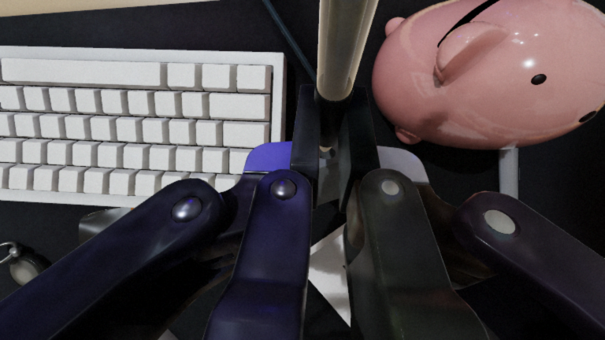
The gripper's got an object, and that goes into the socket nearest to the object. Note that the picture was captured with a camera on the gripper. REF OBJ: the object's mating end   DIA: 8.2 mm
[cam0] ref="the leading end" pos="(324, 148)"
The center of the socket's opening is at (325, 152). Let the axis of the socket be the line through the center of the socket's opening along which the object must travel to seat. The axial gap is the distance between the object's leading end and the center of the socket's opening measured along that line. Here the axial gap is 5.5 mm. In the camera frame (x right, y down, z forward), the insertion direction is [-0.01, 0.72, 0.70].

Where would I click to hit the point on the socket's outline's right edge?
(335, 153)

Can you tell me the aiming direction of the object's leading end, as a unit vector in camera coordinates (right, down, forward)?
[0.05, 0.22, 0.97]

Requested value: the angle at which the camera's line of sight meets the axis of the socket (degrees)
51°

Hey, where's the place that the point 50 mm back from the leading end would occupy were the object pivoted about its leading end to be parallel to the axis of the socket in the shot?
(335, 38)

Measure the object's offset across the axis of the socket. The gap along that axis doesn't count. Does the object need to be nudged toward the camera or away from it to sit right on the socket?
Away from it

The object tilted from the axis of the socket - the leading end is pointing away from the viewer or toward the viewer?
away
